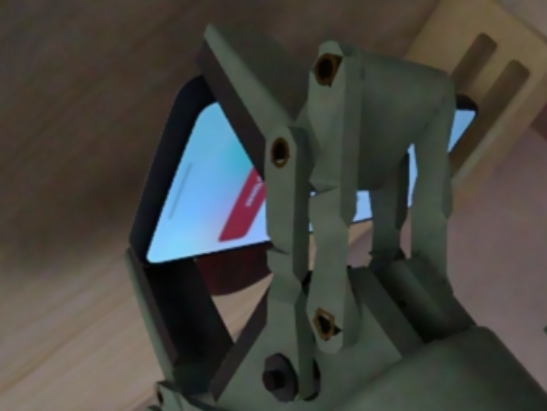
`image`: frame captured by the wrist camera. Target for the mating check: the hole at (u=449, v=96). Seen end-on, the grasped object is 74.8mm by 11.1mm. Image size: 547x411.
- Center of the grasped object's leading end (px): (438, 155)
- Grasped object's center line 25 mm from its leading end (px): (412, 158)
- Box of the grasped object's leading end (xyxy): [400, 99, 480, 206]
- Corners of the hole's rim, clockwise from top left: (481, 29), (499, 44), (418, 158), (403, 142)
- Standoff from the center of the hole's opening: 1 mm
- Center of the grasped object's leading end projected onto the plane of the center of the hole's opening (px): (440, 155)
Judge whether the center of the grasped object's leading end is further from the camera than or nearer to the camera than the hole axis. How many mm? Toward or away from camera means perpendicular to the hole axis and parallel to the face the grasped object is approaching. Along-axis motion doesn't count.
5 mm further
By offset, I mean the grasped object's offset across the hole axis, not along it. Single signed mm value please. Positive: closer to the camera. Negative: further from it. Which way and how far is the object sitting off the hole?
-5
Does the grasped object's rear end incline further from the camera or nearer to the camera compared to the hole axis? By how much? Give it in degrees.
1.6° nearer
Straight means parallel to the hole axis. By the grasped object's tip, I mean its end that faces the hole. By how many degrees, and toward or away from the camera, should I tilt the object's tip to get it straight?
1.6 degrees, toward the camera.
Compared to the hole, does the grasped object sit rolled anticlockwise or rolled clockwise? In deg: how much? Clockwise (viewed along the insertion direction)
1.5° anticlockwise
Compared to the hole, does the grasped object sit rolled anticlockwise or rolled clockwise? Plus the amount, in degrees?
1.5° anticlockwise
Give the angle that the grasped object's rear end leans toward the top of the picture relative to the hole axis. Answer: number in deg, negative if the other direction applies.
-0.4
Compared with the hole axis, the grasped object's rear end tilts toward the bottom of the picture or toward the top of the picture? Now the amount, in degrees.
0.4° down
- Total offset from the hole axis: 32 mm
